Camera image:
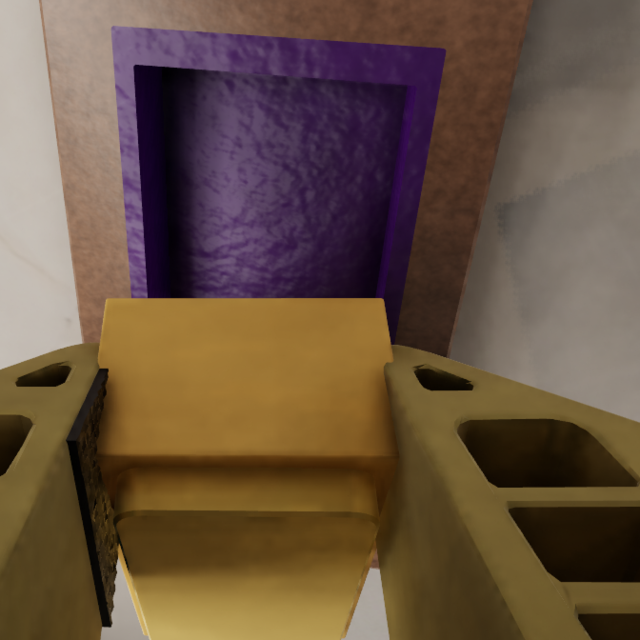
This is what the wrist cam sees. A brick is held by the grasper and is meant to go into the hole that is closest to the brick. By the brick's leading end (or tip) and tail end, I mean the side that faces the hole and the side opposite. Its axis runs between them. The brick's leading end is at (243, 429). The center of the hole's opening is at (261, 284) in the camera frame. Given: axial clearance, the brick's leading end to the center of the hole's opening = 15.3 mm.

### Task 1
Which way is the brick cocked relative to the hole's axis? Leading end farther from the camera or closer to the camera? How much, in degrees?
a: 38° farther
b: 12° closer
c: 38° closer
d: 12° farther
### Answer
b
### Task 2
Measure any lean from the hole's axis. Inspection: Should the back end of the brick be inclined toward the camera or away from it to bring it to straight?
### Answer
The back end should be inclined 12° toward the camera.
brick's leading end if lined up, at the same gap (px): (246, 356)
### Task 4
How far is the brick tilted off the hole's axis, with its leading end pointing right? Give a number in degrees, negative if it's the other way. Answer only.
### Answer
-11
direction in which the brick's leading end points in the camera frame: [0.02, -0.73, 0.68]
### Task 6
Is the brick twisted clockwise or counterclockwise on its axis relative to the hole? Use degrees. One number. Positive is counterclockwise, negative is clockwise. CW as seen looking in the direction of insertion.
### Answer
0
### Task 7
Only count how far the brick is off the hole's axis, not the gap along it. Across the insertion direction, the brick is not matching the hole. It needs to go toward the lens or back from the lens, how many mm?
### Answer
Toward the lens, 14.5 mm.
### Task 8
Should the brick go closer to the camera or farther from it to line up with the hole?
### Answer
Closer
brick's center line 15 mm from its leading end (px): (244, 535)
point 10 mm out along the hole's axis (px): (252, 329)
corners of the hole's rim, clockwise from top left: (133, 64), (417, 85), (359, 451), (154, 420)
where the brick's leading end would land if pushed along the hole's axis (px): (257, 354)
